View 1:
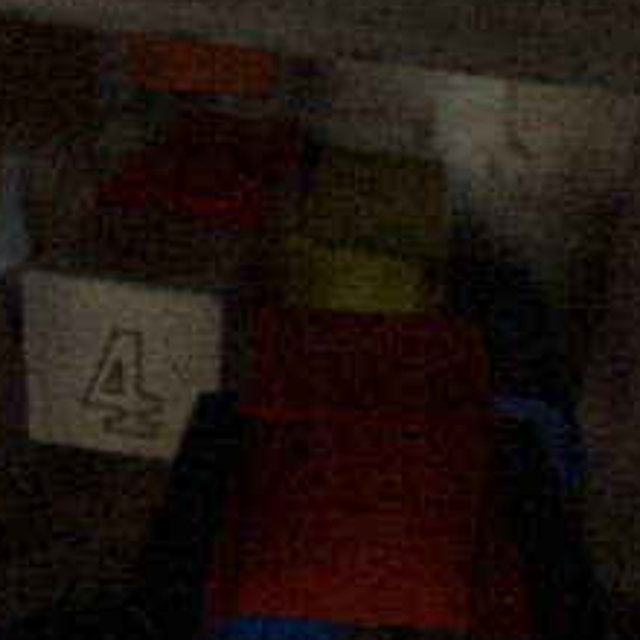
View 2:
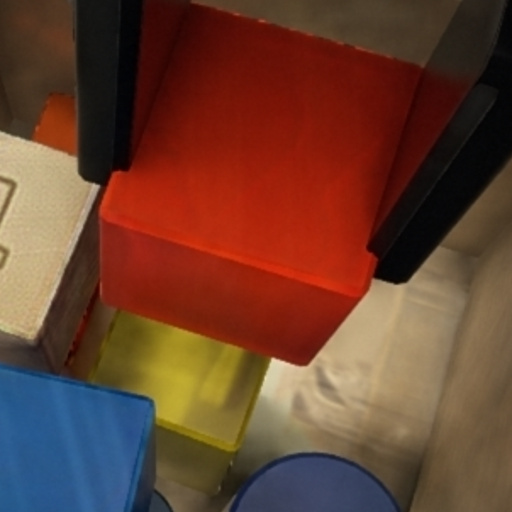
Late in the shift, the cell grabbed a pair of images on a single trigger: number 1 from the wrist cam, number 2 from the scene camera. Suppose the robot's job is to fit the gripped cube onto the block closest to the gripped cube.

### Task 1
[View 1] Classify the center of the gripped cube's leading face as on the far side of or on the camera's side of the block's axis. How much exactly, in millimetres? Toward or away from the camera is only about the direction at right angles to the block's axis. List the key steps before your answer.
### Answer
View 1: leading end at (364, 401), block at (357, 321)
View 2: leading end at (232, 241), block at (186, 348)
Let g be the gap along the axis, d the offset away from view 1's camera, and s the offset to the right in view 1
s ≈ 3.0 mm
In view 1 it looks 10.7 mm out along the axis: 0.46 g + 0.89 d - 0.02 s = 10.7
In view 2 it looks 14.9 mm out along the axis: 0.29 g - 0.92 d - 0.25 s = 14.9
Solving: g = 35.0 mm, d = -6.0 mm
Answer: camera's side, 6.0 mm
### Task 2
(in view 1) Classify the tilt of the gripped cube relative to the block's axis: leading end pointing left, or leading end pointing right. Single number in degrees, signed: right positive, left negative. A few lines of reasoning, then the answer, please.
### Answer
Leading end at (364, 401)
20 mm back along its center line: (360, 490)
If it were straight, that would be at (351, 491)
The difference has a component of 8.8 px right
At about 8.42 px/mm, that's 8.8 / 8.42 = 1.0 mm
Its tail end leans asin(1.0 / 20) = 3° that way, so its leading end points left
Answer: -3
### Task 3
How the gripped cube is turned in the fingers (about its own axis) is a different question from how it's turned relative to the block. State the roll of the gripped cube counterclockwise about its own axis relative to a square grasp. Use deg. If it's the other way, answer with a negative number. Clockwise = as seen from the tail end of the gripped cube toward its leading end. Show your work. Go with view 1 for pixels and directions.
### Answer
Across its leading end, its midline runs from (261, 394) to (467, 409)
Square in the fingers, that would run from (261, 392) to (466, 411)
So it's rolled about 1° counterclockwise
Answer: 1
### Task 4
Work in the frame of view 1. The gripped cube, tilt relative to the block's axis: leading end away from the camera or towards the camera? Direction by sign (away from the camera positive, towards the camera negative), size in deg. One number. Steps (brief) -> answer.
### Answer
If it were straight, the gripped cube would be seen about 32° from end-on
It's seen about 31° from end-on
Its tail end leans 32 - 31 = 1° towards the camera, so its leading end points away from the camera
Answer: 1
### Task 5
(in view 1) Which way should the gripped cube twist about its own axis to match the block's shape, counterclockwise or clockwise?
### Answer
clockwise
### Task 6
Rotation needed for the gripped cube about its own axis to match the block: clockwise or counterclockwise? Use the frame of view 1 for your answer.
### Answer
clockwise
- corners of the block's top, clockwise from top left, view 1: (285, 236), (450, 260), (425, 401), (271, 378)
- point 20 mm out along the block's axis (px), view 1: (346, 380)
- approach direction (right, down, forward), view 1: [0.06, -0.40, 0.92]
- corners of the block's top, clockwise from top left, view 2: (139, 249), (292, 302), (238, 454), (79, 394)
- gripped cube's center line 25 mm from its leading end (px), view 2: (264, 148)
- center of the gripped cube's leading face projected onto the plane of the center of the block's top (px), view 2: (216, 323)
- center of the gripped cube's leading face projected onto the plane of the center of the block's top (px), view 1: (380, 294)
